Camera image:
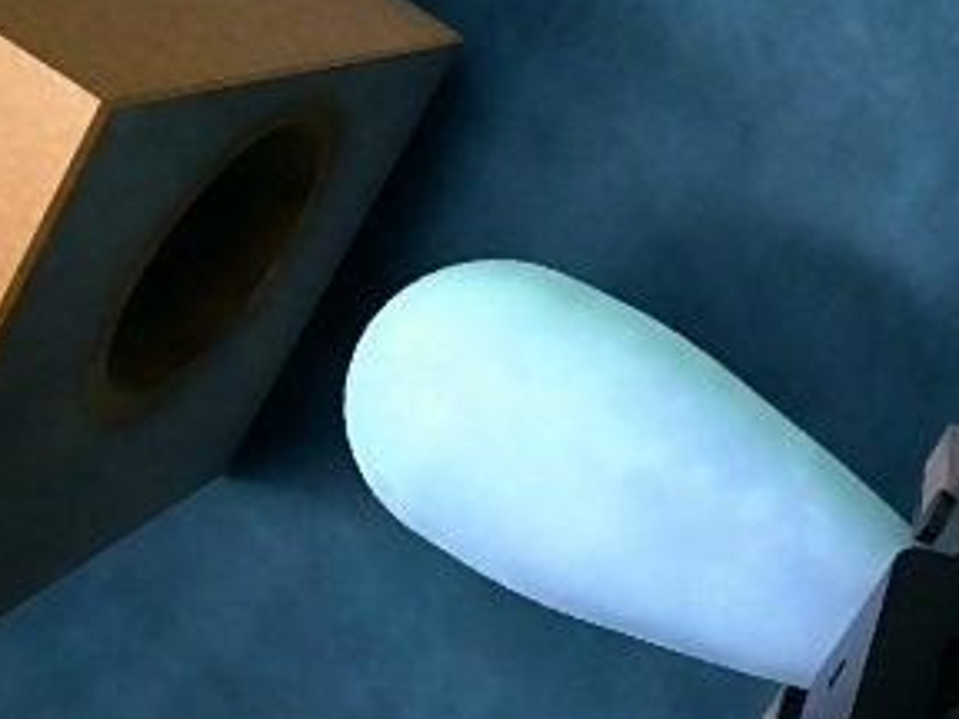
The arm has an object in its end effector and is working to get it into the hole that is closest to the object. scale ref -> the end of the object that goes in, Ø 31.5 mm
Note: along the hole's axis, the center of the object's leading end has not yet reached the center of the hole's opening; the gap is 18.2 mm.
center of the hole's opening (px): [219, 259]
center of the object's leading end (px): [366, 333]
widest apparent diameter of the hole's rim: 331 px
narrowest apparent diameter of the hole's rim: 102 px
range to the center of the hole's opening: 19.1 cm
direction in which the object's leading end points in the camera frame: [-0.86, -0.49, -0.12]
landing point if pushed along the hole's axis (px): [218, 237]
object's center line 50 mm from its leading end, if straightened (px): [773, 596]
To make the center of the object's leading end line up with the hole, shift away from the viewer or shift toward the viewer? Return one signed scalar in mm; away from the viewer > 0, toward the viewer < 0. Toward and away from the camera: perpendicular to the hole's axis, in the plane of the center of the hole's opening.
4.5
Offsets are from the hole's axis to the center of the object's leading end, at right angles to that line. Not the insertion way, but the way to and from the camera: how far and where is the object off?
4.5 mm too close to the camera
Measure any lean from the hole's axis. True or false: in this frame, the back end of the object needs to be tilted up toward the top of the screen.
False
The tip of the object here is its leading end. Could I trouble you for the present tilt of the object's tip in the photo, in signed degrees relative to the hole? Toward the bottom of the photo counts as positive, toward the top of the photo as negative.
+4°
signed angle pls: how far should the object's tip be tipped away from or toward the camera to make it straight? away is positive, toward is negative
+6°
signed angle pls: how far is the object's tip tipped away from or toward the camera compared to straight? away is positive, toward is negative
-6°
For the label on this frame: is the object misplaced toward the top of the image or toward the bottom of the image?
Top
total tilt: 8 degrees
